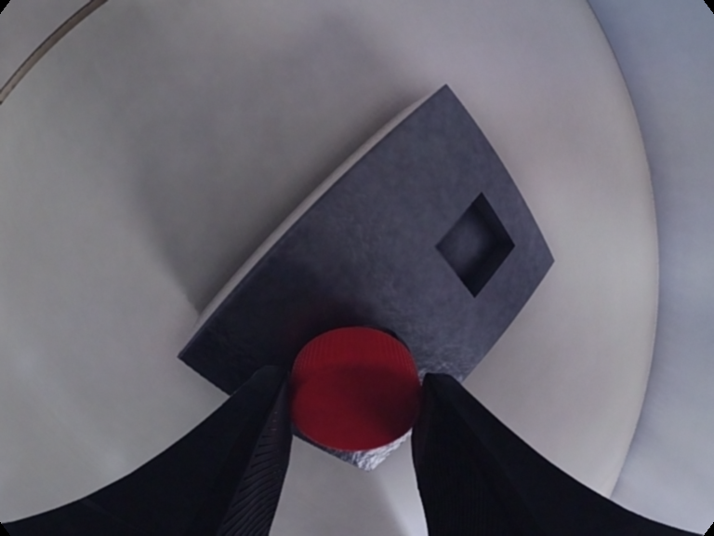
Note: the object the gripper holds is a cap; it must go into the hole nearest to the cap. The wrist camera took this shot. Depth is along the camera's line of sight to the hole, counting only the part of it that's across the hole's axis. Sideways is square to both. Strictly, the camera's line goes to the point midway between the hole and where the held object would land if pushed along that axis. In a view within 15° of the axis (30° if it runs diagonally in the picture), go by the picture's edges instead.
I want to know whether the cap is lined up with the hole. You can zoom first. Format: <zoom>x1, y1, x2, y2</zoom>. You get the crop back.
<zoom>220, 210, 470, 460</zoom>
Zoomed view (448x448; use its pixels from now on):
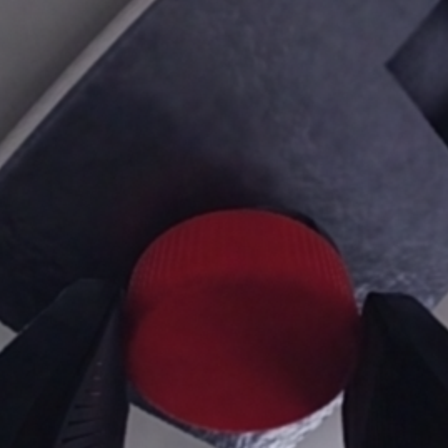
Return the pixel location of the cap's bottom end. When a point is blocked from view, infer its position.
(239,305)
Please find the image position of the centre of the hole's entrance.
(251,301)
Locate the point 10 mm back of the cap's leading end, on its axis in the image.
(241,356)
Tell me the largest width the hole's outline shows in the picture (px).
203 px
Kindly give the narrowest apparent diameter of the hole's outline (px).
163 px
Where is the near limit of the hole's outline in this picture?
(205,221)
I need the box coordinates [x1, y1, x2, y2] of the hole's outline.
[148, 206, 343, 380]
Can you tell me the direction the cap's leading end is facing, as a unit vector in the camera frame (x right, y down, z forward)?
[-0.02, -0.31, 0.95]
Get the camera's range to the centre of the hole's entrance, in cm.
8.3 cm
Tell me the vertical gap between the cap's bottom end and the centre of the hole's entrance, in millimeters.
6.2 mm
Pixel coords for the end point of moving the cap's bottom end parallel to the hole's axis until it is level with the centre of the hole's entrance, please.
(227,283)
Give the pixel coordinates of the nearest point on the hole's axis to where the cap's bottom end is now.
(264,323)
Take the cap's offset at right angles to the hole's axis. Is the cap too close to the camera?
Yes.
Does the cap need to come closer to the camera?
No.
